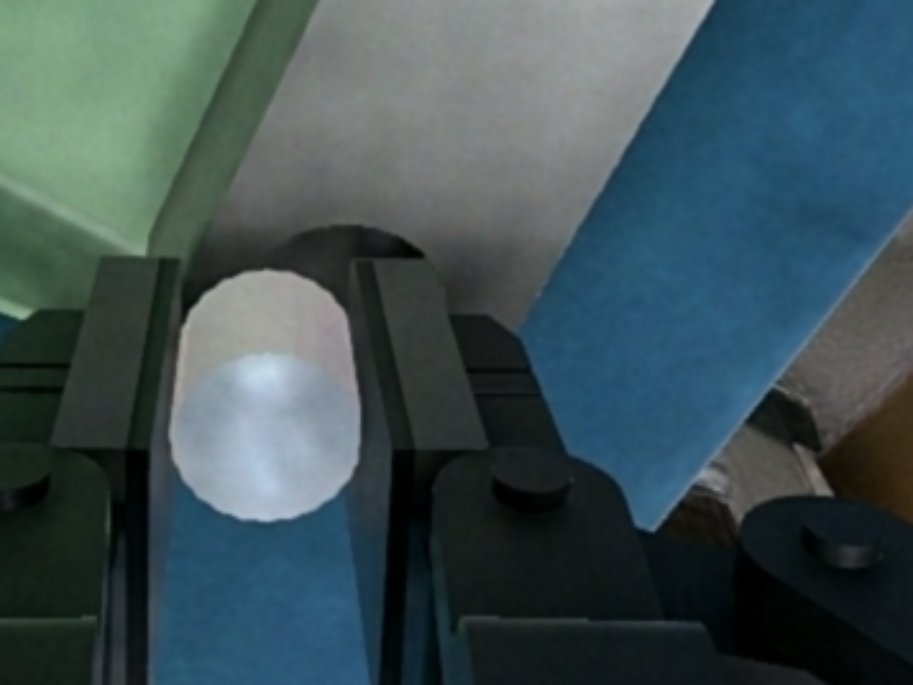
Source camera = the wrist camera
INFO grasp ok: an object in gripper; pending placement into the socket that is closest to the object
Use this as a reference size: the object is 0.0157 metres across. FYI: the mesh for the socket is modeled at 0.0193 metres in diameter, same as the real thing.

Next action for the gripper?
Swing the object's rear end 10.3° to the far side, pivoting on its leading end. Move the object 7.0 mm right. Then slide it straight in.
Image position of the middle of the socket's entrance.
(342, 312)
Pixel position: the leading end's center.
(267, 349)
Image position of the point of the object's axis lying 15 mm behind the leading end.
(267, 432)
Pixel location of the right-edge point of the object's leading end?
(355, 344)
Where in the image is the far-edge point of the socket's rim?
(345, 395)
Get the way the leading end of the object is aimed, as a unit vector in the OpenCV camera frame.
[-0.06, -0.31, 0.95]
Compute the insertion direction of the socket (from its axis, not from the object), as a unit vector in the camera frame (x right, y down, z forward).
[-0.06, -0.47, 0.88]
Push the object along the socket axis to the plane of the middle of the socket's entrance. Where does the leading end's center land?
(267, 313)
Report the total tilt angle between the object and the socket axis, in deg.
10.3°
